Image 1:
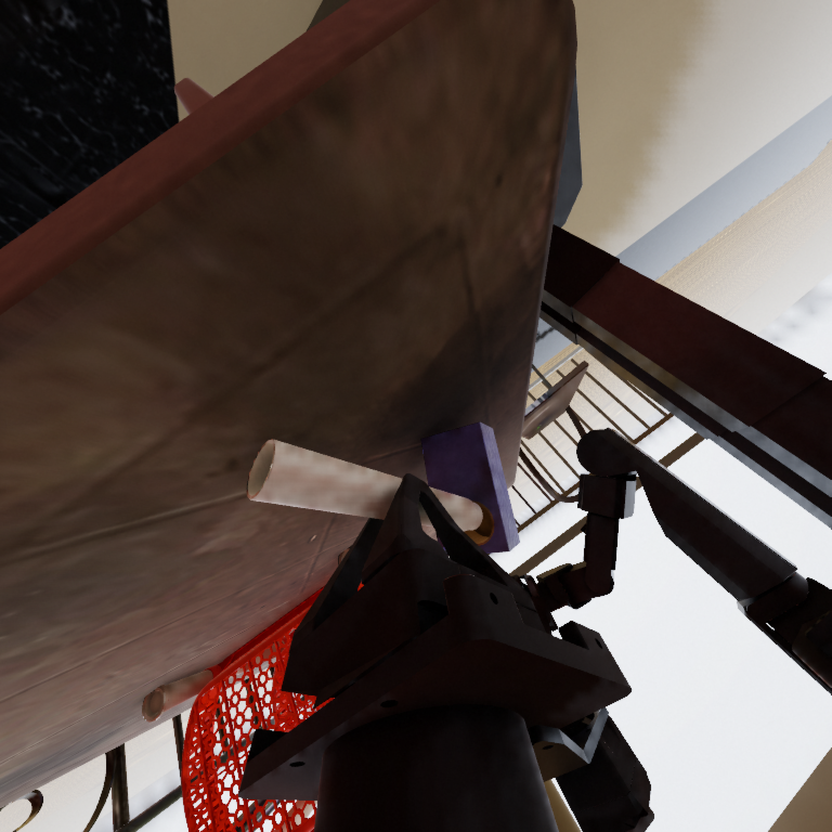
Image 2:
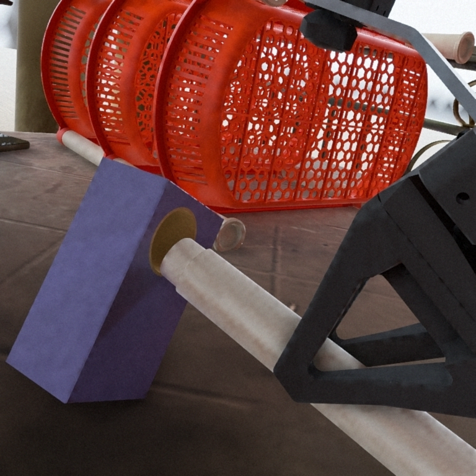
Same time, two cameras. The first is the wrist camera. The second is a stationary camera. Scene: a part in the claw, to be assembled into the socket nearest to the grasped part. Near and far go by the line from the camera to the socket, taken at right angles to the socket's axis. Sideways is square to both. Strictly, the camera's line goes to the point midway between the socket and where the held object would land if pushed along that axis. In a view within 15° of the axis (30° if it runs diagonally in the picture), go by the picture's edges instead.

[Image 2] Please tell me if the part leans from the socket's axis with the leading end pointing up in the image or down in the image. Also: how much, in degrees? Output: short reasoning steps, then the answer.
Leading end at [175, 255]
50 mm back along its center line: [270, 331]
If it were straight, that would be at [280, 301]
The difference has a component of 33.0 px down in the image
At about 2.68 px/mm, that's 33.0 / 2.68 = 12.3 mm
Its tail end leans asin(12.3 / 50) = 14° that way, so its leading end points up in the image
So: 14° up

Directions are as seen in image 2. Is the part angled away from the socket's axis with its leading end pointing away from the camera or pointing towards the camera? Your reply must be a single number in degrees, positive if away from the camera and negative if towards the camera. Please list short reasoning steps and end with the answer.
If it were straight, the part would be seen about 57° from end-on
It's seen about 69° from end-on
Its tail end leans 69 - 57 = 12° away from the camera, so its leading end points towards the camera
So: -12

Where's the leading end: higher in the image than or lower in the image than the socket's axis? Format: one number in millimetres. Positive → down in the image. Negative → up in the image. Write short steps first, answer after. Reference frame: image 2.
Leading end at [175, 255], socket at [174, 242]
Gap along the axis ≈ 4.3 mm
Pushed straight in, it lands at [167, 252]
Its miss has a component of 11.8 px down in the image
Scale that way ≈ 2.4 px/mm
Offset = 11.8 / 2.4 = 4.9 mm
So: 4.9

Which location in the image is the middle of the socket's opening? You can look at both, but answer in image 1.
[473, 522]

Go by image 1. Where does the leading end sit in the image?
[471, 516]

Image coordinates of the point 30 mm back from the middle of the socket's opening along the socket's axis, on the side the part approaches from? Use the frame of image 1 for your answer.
[457, 528]

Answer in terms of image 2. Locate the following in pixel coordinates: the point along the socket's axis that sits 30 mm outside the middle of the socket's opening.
[233, 266]

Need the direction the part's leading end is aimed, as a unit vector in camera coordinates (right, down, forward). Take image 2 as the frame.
[-0.77, -0.58, 0.28]

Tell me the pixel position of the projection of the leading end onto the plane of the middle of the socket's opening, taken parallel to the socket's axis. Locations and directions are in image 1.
[473, 515]

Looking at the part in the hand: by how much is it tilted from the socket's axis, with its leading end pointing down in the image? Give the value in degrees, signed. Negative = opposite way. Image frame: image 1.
16

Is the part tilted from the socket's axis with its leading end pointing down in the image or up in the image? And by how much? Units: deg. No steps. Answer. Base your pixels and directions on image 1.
16° down

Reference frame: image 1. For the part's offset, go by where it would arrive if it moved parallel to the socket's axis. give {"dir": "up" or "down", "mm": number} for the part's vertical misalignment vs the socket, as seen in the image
{"dir": "up", "mm": 4.6}
